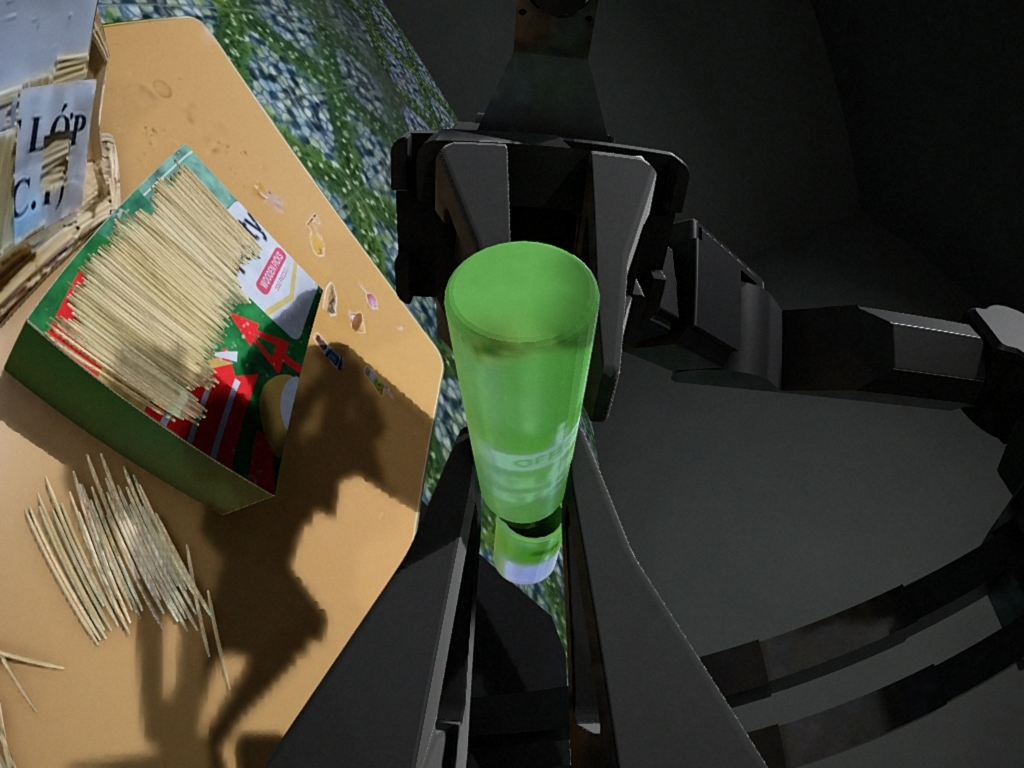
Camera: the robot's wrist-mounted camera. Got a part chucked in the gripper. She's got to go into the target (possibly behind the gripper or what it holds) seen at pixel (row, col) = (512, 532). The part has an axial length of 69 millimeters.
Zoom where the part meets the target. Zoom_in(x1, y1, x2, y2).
zoom_in(270, 230, 710, 670)
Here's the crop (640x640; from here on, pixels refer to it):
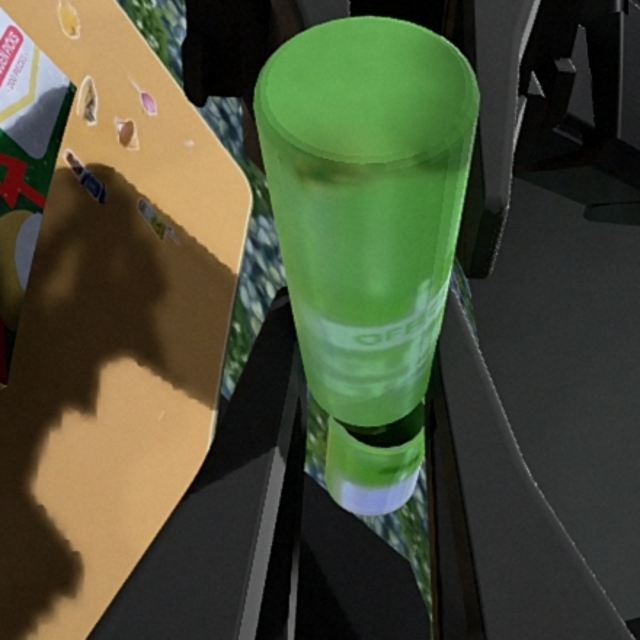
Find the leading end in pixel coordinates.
[368, 392]
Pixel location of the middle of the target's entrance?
[382, 411]
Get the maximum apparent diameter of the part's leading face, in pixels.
90 px
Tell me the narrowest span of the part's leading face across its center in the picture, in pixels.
83 px
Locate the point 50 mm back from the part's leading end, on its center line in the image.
[367, 213]
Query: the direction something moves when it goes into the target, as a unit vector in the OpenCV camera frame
[-0.07, 0.77, 0.63]
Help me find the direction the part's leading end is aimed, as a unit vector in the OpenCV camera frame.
[0.02, 0.57, 0.82]
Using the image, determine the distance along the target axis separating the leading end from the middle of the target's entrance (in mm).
13.0 mm
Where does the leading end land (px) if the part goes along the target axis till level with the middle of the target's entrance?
[362, 435]
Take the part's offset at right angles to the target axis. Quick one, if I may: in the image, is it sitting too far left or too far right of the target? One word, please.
left
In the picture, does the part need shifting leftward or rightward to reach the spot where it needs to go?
It needs shifting rightward.
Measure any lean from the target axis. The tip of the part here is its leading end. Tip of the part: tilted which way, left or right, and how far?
3° to the right
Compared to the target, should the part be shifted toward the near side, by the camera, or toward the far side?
Toward the far side, 6.0 mm.
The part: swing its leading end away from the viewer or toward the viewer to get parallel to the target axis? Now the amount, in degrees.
toward, 16°
